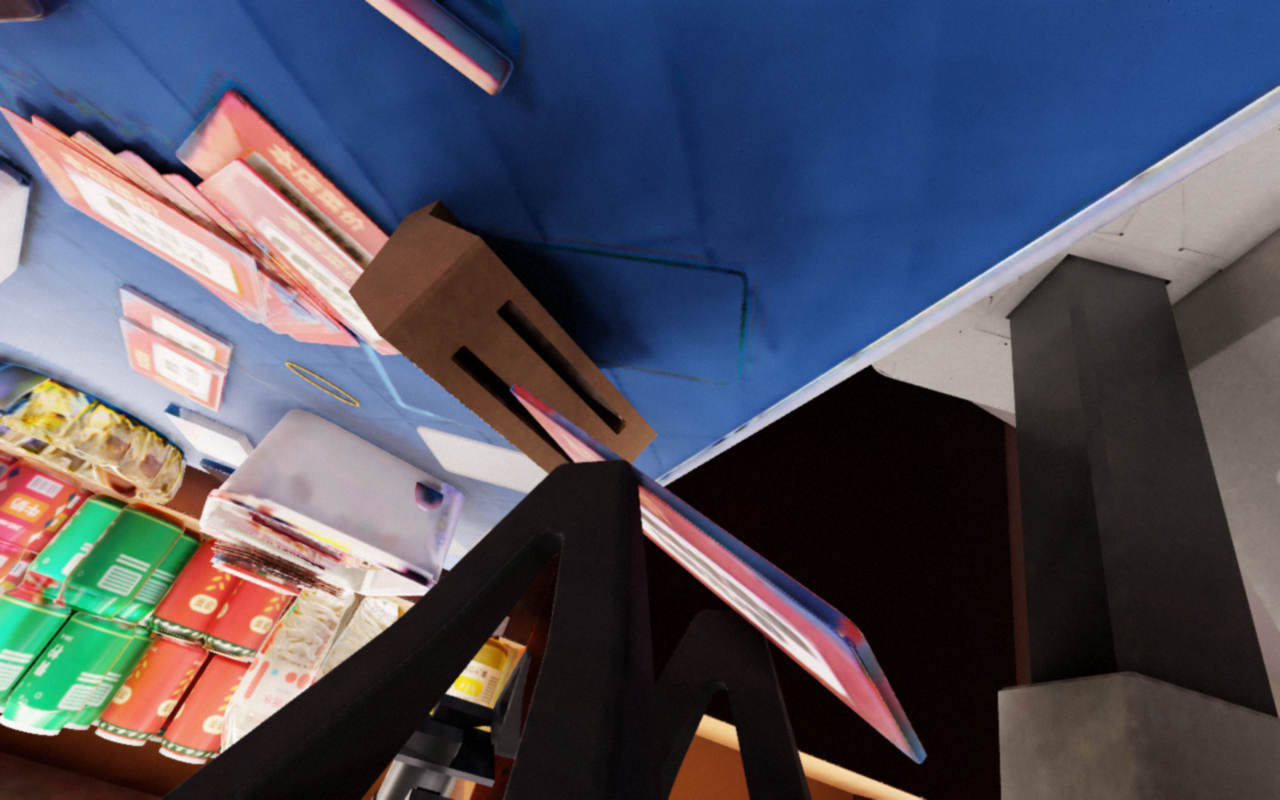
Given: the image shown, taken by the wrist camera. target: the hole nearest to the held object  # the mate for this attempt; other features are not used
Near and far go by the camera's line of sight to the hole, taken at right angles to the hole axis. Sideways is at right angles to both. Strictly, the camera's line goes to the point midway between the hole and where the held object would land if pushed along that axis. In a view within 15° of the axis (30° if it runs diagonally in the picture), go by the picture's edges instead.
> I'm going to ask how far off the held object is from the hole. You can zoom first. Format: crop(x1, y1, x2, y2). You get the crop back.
crop(280, 140, 940, 800)
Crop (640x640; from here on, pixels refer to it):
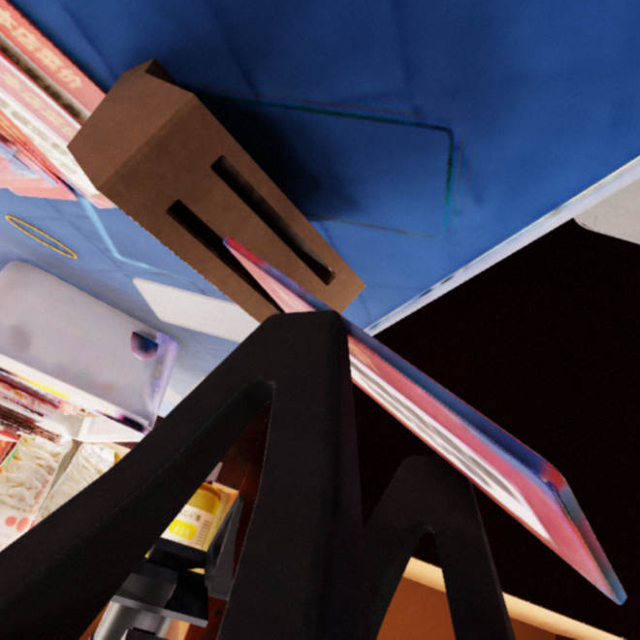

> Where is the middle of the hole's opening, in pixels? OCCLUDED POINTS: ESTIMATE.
[242, 268]

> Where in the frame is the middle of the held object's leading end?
[285, 307]

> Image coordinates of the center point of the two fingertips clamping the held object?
[382, 399]

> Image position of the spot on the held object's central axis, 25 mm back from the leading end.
[340, 350]

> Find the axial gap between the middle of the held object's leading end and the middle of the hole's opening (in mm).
28.2 mm

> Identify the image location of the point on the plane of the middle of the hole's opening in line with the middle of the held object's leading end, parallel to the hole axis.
[243, 265]

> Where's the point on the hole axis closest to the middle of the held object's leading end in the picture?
[284, 309]

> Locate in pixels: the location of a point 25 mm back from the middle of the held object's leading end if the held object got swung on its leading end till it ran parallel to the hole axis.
[335, 355]

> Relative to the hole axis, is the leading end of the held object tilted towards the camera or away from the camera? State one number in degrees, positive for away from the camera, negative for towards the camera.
0

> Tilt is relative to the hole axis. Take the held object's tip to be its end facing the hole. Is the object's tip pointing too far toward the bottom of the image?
Yes

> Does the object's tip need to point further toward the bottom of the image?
No

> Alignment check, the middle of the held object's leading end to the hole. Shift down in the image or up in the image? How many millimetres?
Down, 0.7 mm

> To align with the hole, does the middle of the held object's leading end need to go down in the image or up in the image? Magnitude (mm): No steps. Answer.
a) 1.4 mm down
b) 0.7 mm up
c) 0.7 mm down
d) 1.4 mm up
c

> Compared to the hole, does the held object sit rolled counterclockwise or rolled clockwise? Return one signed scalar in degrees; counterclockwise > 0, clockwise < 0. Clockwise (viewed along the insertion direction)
-5

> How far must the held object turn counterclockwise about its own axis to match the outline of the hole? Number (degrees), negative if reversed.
5
